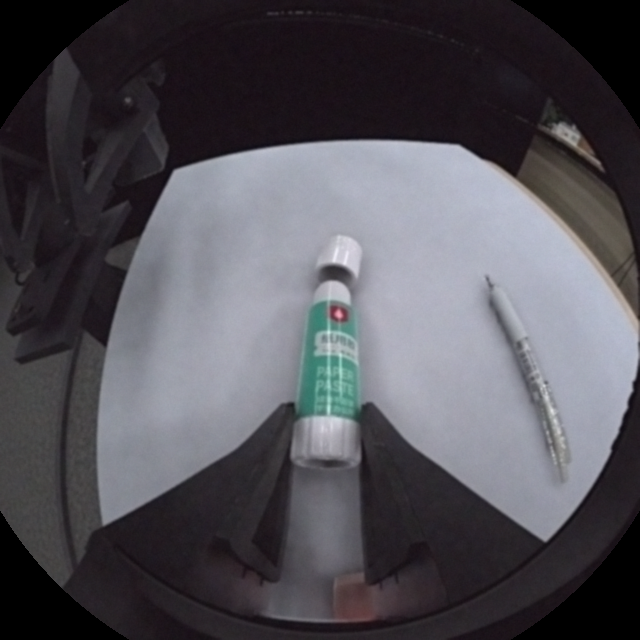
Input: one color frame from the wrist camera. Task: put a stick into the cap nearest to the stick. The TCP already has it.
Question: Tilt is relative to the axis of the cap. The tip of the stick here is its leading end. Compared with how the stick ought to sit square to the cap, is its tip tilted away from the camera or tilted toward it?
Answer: Away from the camera
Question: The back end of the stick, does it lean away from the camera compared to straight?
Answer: No
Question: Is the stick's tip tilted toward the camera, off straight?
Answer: No.
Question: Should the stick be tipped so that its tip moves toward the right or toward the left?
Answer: Its tip should move toward the right.
